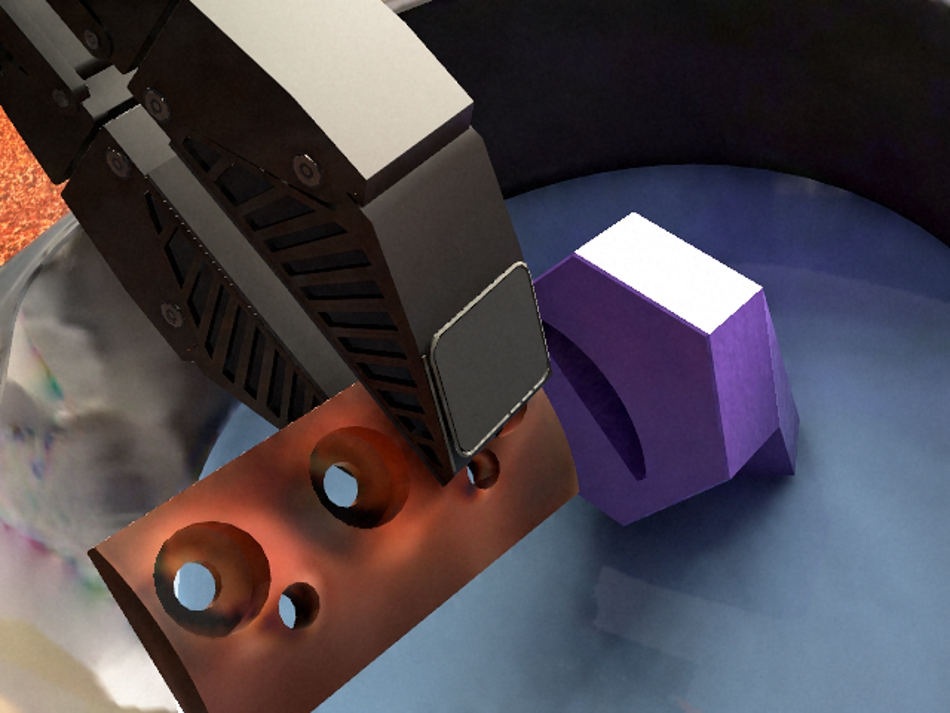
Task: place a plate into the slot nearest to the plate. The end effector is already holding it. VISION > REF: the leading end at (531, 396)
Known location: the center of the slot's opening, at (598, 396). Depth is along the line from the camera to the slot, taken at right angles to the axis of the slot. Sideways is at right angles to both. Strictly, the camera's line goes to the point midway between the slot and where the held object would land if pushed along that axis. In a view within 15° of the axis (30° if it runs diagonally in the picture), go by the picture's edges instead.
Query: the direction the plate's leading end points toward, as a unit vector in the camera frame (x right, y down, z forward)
[0.65, -0.42, 0.63]

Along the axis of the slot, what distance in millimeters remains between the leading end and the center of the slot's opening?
31.3 mm

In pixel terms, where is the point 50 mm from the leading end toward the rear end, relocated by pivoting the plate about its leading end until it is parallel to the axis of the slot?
(331, 554)

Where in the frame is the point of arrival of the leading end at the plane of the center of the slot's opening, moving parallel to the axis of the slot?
(626, 322)

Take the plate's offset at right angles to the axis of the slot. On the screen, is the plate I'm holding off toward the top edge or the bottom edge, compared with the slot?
top

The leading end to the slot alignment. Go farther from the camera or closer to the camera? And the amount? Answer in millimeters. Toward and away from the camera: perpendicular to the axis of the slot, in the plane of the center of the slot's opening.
Farther, 16.9 mm

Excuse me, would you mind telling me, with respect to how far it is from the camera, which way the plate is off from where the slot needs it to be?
Too near the camera

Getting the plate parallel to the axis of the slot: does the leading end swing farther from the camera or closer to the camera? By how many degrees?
Farther, 5 deg
